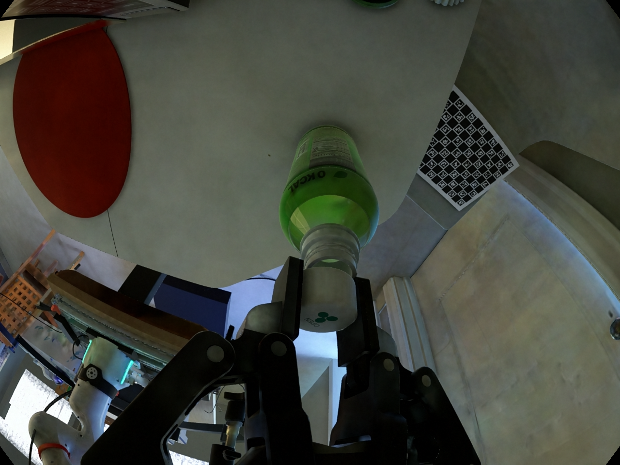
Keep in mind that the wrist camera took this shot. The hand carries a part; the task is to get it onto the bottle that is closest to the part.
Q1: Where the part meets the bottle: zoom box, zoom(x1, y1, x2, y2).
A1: zoom(270, 200, 410, 340)
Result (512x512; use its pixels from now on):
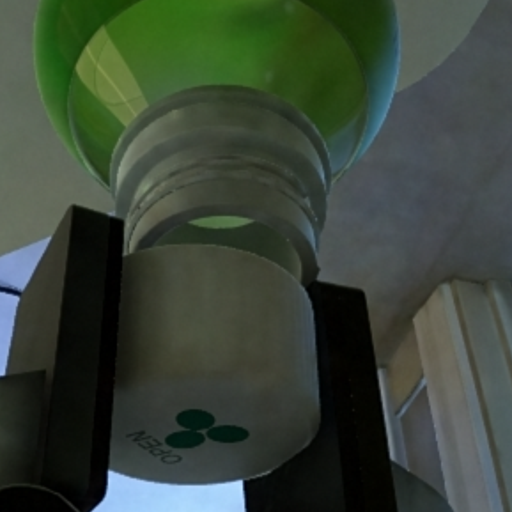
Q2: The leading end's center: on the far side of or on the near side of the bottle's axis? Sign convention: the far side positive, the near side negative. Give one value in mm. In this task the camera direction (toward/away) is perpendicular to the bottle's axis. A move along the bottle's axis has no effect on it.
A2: -0.3
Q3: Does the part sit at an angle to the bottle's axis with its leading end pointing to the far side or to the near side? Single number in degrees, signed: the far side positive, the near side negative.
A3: -10
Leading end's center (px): (191, 313)
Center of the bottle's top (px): (222, 278)
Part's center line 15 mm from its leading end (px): (190, 419)
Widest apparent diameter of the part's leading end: 241 px
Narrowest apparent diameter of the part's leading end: 136 px
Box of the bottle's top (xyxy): [127, 204, 319, 342]
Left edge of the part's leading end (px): (72, 313)
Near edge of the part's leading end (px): (190, 238)
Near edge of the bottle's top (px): (223, 203)
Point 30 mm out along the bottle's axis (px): (225, 468)
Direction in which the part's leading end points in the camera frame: [0.04, -0.69, 0.72]
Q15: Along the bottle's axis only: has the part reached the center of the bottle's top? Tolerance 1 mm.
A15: No
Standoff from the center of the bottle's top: 6.7 mm
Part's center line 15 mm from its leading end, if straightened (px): (190, 407)
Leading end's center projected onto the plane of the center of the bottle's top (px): (192, 276)
